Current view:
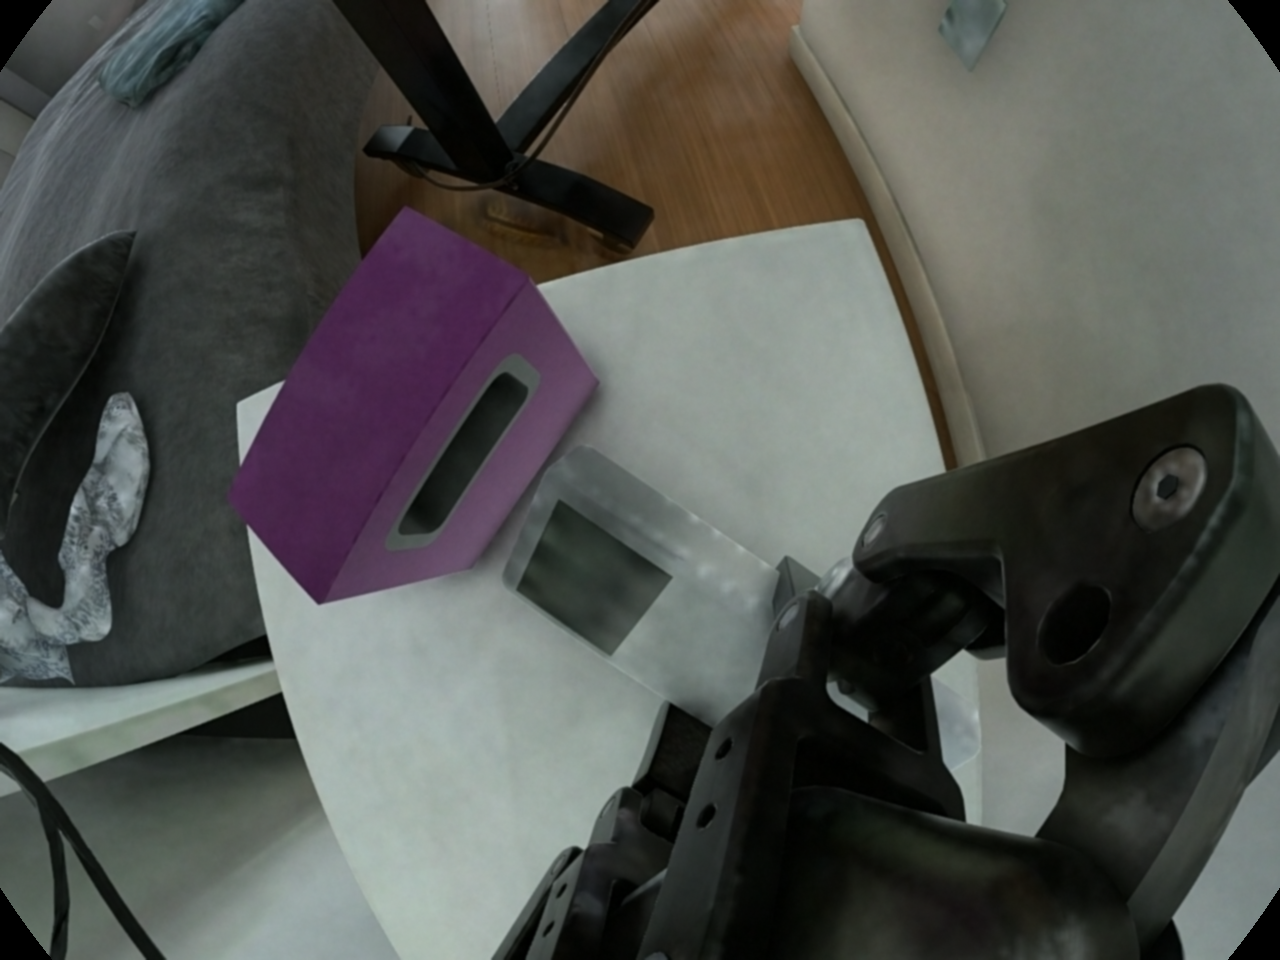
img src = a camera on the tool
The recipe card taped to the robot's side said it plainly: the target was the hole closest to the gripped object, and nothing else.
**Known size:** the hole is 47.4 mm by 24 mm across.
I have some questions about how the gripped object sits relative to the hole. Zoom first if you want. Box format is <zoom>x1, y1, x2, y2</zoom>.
<zoom>310, 150, 940, 780</zoom>
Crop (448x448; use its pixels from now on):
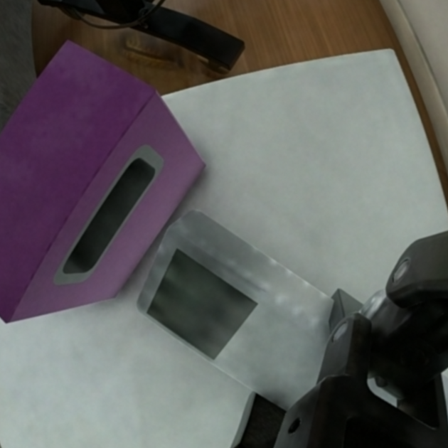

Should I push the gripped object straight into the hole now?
No. Roll the gripped object 33° clockwise, as seen from its rear end. Then slide it straight in.

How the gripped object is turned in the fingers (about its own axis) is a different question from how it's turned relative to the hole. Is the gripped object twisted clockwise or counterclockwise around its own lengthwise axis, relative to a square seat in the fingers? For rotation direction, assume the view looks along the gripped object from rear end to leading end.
Counterclockwise
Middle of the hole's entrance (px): (110, 219)
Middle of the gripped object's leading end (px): (159, 259)
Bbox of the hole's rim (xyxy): [58, 154, 158, 274]
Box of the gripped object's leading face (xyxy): [131, 204, 192, 308]
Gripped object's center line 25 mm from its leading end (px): (221, 302)
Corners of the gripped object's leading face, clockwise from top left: (166, 224), (192, 204), (155, 284), (131, 308)
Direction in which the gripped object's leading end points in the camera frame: [-0.83, -0.56, 0.09]
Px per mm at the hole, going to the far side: 1.1
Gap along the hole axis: 23 mm
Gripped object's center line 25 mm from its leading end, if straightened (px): (220, 303)
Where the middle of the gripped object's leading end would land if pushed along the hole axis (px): (109, 219)
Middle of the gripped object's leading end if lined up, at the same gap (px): (160, 258)
